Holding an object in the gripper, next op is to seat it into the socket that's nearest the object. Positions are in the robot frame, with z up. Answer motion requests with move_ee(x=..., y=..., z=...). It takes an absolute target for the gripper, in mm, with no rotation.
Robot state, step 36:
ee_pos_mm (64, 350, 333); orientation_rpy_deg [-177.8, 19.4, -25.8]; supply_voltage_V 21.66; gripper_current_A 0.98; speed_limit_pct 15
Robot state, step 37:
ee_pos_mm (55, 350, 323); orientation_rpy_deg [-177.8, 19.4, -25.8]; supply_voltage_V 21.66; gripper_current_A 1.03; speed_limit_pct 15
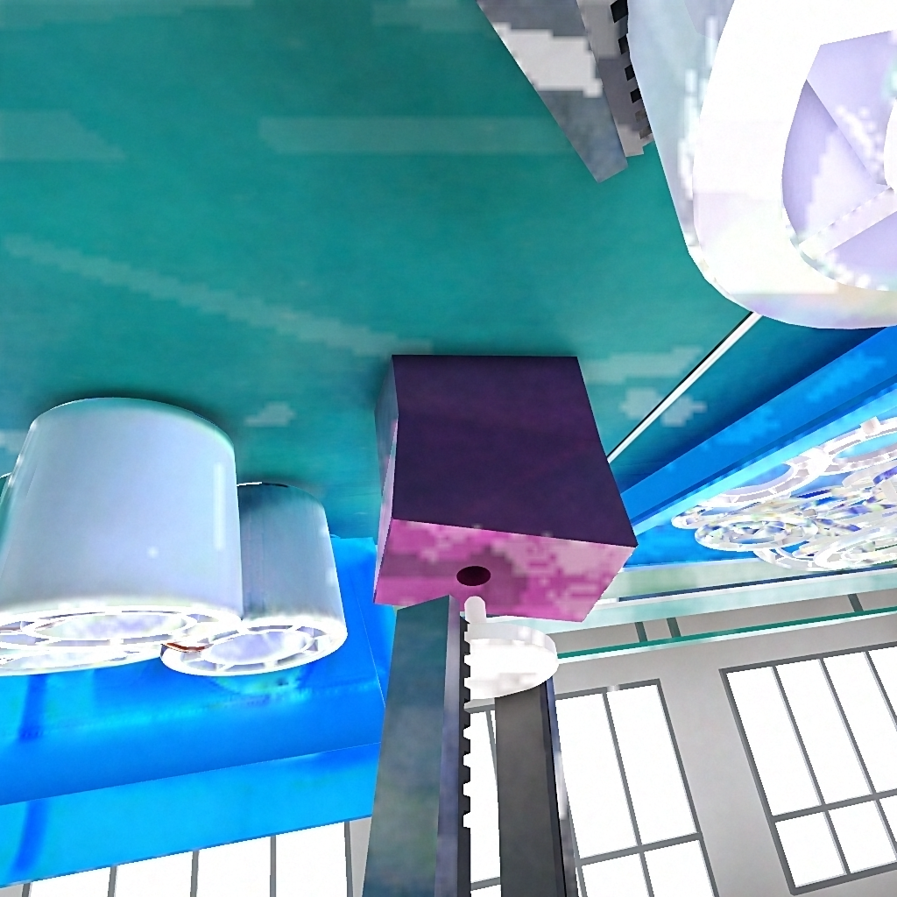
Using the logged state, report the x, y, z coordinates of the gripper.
(55, 350, 323)

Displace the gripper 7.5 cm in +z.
move_ee(x=55, y=350, z=398)
